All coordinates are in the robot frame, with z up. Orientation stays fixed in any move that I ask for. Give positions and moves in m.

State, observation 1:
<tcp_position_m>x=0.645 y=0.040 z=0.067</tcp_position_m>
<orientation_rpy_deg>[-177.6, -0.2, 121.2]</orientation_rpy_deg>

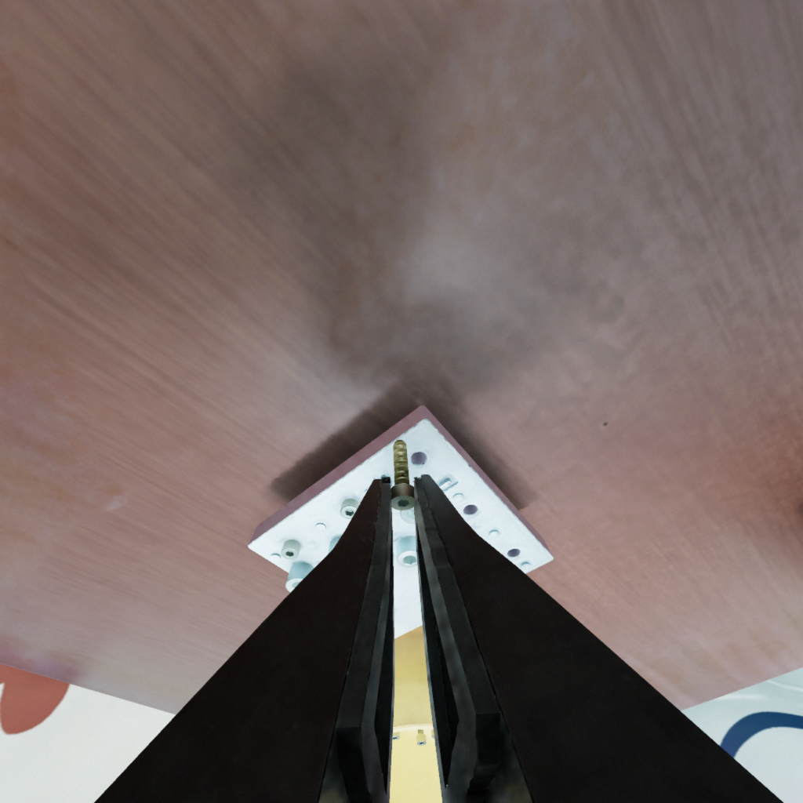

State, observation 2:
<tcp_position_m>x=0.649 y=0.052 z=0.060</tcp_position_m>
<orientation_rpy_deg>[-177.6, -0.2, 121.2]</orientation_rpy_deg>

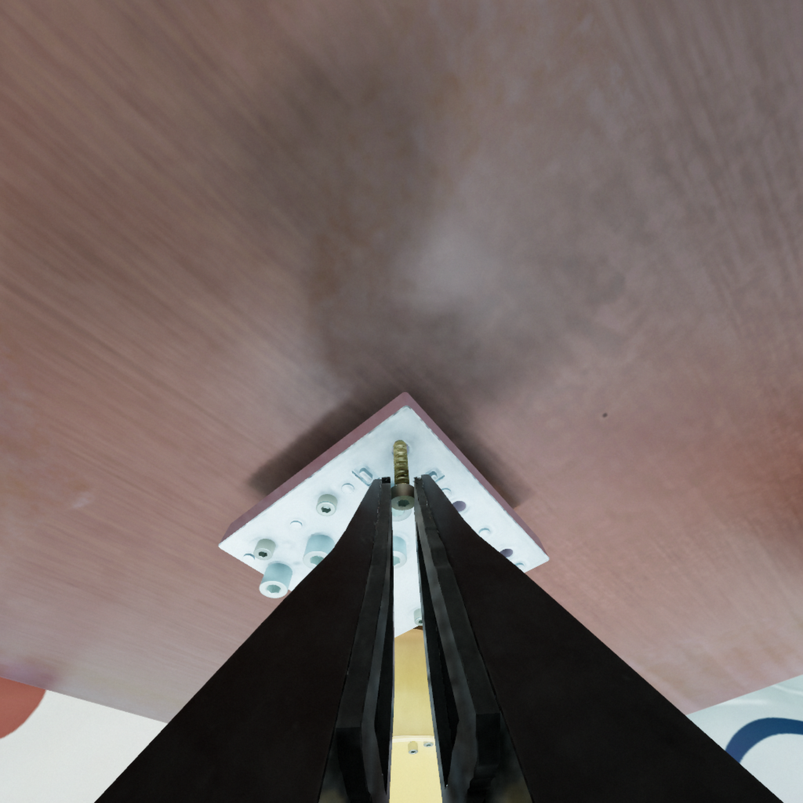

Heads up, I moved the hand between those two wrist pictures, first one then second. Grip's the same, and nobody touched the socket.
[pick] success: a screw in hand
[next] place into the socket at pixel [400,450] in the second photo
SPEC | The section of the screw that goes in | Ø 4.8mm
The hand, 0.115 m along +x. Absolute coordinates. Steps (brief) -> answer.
Now at x=0.649 y=0.052 z=0.060
Move by x=0.115 y=0.000 z=0.000
x: 0.649 + 0.115 = 0.764
y: 0.052 + 0.000 = 0.052
z: 0.060 + 0.000 = 0.060
So: x=0.764 y=0.052 z=0.060

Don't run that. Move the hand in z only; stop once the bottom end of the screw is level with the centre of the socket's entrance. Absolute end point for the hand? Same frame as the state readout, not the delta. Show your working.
Now at x=0.649 y=0.052 z=0.060
Move by x=0.000 y=0.000 z=-0.004
x: 0.649 + 0.000 = 0.649
y: 0.052 + 0.000 = 0.052
z: 0.060 - 0.004 = 0.056
So: x=0.649 y=0.052 z=0.056

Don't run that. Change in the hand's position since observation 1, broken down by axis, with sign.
x=0.004 y=0.012 z=-0.007
